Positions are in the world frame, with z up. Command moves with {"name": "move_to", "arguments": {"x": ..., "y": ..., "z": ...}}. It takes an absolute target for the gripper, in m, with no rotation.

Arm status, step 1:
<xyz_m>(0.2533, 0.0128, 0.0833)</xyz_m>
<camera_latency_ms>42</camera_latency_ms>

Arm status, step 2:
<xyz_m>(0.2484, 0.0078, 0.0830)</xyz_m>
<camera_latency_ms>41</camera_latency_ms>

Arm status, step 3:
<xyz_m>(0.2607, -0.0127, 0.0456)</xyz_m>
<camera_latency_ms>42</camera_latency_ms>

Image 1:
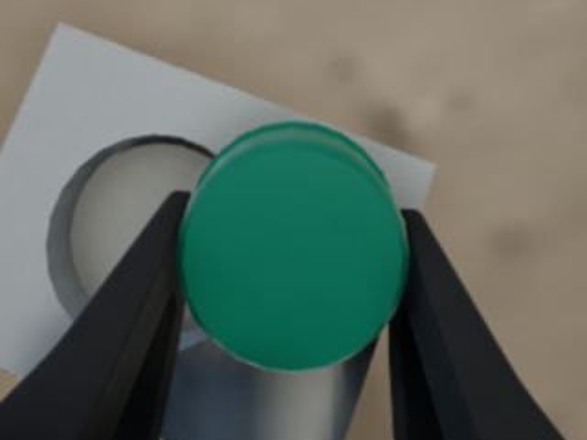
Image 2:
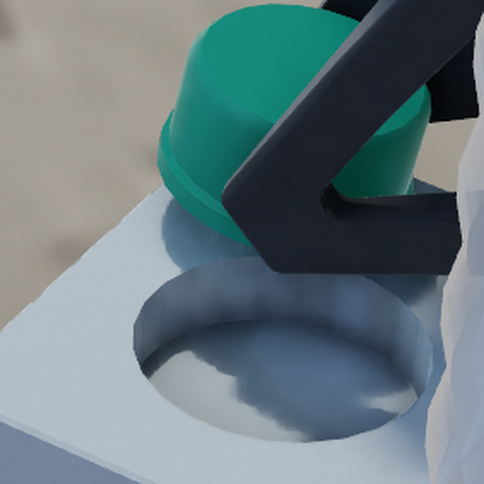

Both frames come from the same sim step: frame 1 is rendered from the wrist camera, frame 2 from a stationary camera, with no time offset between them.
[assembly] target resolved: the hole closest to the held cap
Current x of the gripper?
0.2607
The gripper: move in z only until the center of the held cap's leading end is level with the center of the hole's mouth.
{"name": "move_to", "arguments": {"x": 0.2607, "y": -0.0127, "z": 0.0372}}
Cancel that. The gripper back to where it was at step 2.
{"name": "move_to", "arguments": {"x": 0.2484, "y": 0.0078, "z": 0.0830}}
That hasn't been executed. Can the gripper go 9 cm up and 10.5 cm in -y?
{"name": "move_to", "arguments": {"x": 0.2607, "y": -0.1177, "z": 0.1356}}
